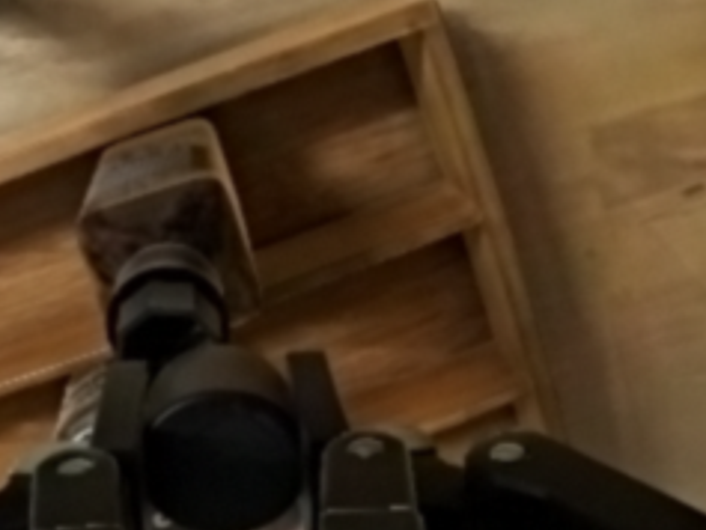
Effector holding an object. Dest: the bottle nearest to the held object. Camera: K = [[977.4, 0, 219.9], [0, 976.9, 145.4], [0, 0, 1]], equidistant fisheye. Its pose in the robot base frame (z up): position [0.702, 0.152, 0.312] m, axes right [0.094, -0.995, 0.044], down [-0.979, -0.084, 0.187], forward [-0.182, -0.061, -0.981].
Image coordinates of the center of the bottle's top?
(167, 358)
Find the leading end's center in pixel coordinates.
(219, 411)
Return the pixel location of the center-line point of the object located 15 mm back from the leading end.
(222, 451)
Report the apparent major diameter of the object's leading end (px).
147
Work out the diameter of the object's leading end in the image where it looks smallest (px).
130
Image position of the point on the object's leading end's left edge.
(145, 413)
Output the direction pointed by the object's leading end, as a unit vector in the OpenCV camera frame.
[-0.03, -0.18, 0.98]
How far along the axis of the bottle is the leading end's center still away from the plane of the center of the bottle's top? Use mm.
17.2 mm
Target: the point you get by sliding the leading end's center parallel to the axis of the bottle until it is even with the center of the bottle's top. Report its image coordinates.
(215, 372)
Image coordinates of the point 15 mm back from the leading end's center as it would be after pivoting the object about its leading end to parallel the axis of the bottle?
(223, 452)
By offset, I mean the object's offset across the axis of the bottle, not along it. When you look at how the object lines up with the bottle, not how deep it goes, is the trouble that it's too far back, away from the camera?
Yes
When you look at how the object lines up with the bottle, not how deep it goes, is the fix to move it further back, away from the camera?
No
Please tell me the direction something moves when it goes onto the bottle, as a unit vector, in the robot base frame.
[0.00, 0.00, -1.00]
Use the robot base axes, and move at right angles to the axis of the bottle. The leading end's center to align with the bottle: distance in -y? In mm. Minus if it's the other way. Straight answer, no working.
-9.4
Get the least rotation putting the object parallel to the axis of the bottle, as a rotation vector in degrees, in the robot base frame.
[1, 0, 0]
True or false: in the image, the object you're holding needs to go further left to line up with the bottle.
True
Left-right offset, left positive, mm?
-9.1 mm
